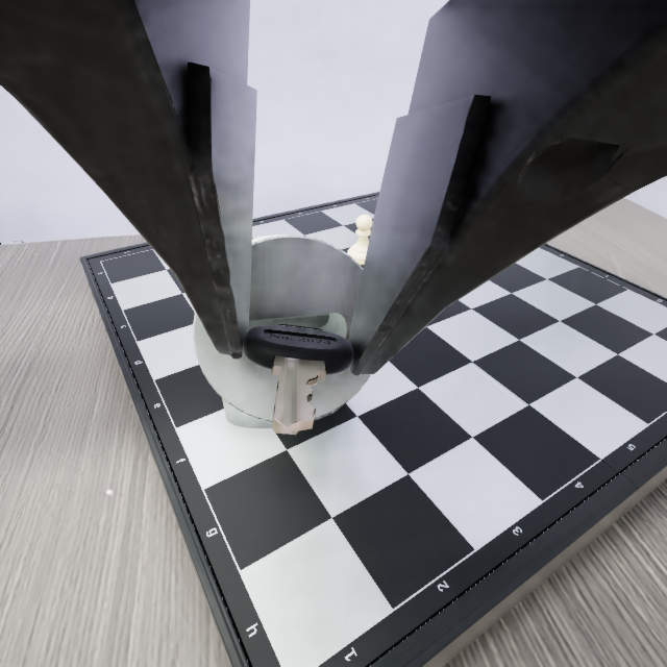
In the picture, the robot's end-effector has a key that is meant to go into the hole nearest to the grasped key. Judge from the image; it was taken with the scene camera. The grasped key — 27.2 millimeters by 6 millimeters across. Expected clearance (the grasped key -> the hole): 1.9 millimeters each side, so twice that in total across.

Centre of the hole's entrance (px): [292, 333]
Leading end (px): [299, 335]
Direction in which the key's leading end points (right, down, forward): [-0.07, -0.20, 0.98]
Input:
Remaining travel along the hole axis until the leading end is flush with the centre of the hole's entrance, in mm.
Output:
Hard to tell when looking along the axis: about 0 to 6 mm. A look from the side would help.
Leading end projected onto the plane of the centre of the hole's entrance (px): [298, 334]
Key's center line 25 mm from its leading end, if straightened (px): [313, 359]
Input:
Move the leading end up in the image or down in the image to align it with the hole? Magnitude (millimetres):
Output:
0.4 mm up
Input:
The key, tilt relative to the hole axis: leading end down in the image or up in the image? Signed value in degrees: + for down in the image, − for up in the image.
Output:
+1
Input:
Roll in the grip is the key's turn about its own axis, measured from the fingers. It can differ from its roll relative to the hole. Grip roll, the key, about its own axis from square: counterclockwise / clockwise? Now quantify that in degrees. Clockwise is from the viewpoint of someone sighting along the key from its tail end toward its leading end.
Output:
1° clockwise
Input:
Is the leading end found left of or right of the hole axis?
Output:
Right
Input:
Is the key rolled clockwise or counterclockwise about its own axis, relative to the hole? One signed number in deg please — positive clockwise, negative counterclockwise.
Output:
+11
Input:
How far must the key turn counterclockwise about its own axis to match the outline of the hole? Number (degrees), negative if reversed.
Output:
+11
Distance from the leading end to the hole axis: 1.6 mm
